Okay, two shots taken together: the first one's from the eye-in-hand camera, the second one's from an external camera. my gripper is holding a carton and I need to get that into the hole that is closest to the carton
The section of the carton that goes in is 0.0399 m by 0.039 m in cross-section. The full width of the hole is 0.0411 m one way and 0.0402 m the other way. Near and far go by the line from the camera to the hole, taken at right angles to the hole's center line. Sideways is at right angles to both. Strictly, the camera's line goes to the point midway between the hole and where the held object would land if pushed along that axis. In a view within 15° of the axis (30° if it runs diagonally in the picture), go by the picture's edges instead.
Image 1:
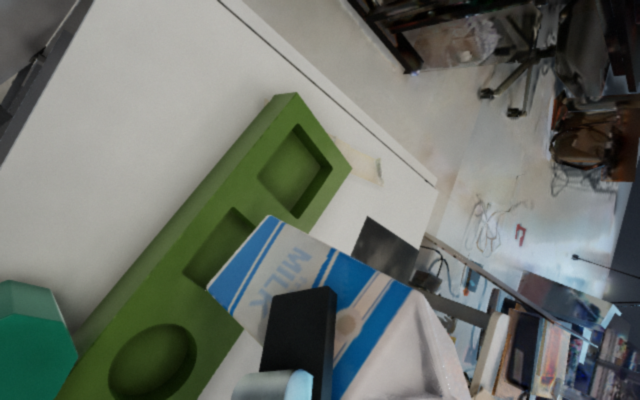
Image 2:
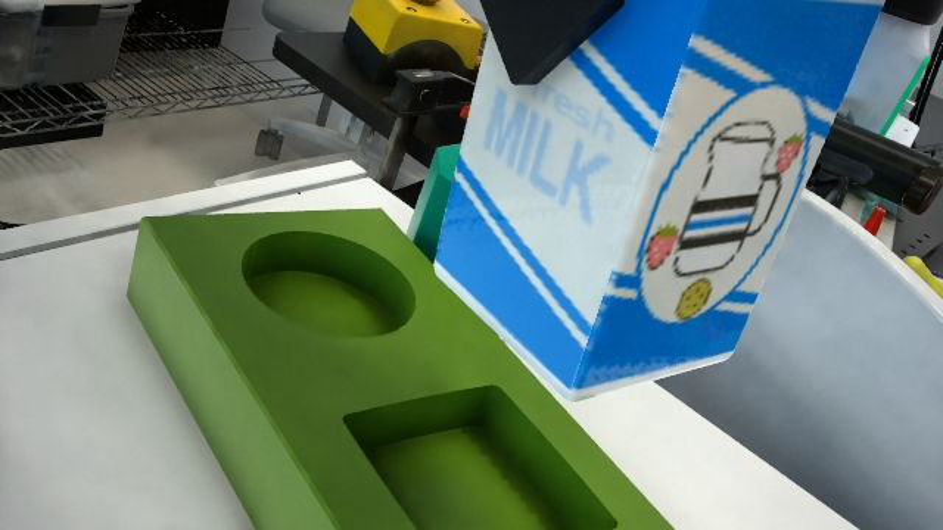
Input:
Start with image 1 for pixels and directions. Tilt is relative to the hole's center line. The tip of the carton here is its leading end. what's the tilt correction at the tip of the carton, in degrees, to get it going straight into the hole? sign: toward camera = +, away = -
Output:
-3°
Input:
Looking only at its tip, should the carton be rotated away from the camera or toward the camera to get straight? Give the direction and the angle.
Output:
Away from the camera, 3°
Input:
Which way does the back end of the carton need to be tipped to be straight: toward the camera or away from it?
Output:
The back end needs to be tipped toward the camera.
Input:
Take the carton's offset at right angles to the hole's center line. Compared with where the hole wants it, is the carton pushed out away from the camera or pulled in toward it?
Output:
Pulled in
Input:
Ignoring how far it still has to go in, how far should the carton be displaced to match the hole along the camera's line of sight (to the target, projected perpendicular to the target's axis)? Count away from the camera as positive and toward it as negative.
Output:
+7 mm
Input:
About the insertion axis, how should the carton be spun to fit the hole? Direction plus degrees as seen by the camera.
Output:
CCW 2°
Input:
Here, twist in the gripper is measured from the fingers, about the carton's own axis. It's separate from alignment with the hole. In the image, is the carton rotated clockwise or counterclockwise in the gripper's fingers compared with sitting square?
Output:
clockwise
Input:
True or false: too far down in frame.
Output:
False
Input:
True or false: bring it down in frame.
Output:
True
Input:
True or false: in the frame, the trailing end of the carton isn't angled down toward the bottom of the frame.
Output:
False
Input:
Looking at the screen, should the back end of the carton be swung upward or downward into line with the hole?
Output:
upward
